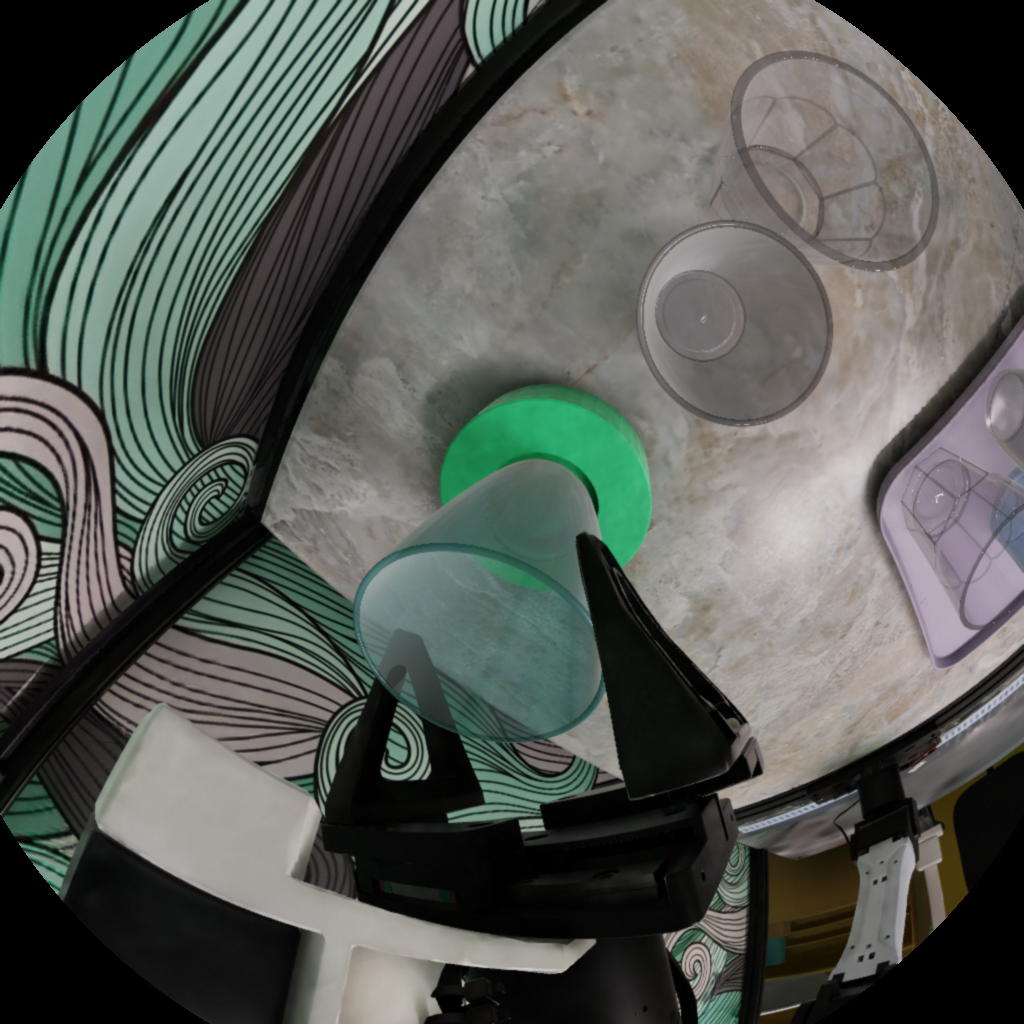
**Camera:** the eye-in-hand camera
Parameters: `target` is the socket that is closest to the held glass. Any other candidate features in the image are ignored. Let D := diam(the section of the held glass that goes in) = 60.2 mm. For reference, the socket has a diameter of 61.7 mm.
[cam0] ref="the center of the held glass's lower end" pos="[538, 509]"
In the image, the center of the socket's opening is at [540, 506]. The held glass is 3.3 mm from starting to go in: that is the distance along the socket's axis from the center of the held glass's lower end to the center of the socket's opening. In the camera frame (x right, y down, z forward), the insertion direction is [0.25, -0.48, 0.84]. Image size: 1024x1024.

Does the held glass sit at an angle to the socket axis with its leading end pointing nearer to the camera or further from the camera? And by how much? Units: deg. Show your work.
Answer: Leading end at [538, 509]
50 mm back along its center line: [519, 556]
If it were straight, that would be at [516, 565]
The difference has a component of 9.2 px nearer to the camera
At about 1.84 px/mm, that's 9.2 / 1.84 = 5.0 mm
Its back end leans asin(5.0 / 50) = 6° that way, so its leading end points further from the camera
=> further, 6 deg

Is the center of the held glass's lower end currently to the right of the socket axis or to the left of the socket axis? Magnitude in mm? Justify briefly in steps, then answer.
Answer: Leading end at [538, 509], socket at [540, 506]
Gap along the axis ≈ 3.3 mm
Pushed straight in, it lands at [539, 506]
Its miss has a component of 0.9 px to the left
Scale that way ≈ 1.87 px/mm
Offset = 0.9 / 1.87 = 0.5 mm
=> left, 0.5 mm

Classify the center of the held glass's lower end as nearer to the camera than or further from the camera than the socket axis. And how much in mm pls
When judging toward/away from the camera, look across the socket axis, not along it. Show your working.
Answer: Leading end at [538, 509], socket at [540, 506]
Gap along the axis ≈ 3.3 mm
Pushed straight in, it lands at [539, 506]
Its miss has a component of 0.4 px further from the camera
Scale that way ≈ 1.61 px/mm
Offset = 0.4 / 1.61 = 0.2 mm
=> further, 0.2 mm
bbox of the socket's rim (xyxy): [485, 452, 598, 554]
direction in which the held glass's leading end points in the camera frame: [0.22, -0.40, 0.89]
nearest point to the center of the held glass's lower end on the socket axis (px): [539, 509]
